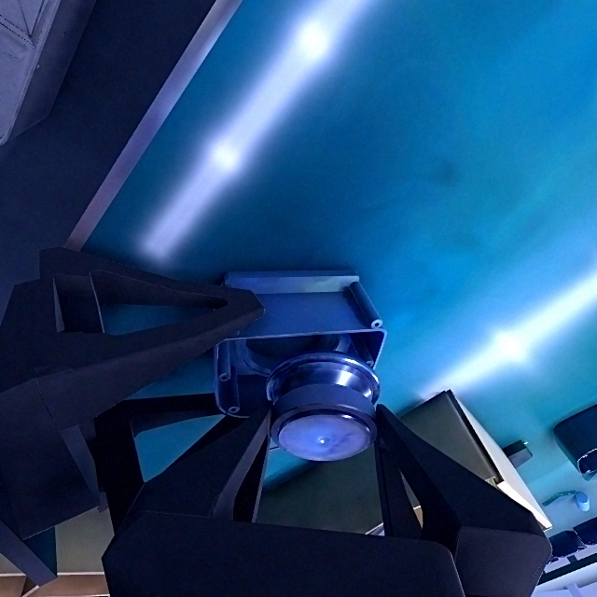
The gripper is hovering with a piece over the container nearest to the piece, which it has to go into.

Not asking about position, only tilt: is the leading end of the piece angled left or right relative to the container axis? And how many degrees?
Right, 13 deg
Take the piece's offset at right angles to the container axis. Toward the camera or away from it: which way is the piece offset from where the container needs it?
Away
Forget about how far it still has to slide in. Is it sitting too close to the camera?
No
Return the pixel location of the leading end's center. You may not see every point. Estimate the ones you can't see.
x=322, y=386
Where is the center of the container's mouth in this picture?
x=298, y=377
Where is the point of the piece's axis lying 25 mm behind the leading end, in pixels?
x=323, y=437
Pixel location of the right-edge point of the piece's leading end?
x=378, y=381
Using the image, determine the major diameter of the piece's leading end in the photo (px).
111 px
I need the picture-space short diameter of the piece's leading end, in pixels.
67 px
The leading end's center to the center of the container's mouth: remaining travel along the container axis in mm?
7.6 mm
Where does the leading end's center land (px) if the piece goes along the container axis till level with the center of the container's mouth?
x=317, y=374
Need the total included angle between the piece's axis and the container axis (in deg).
14 deg
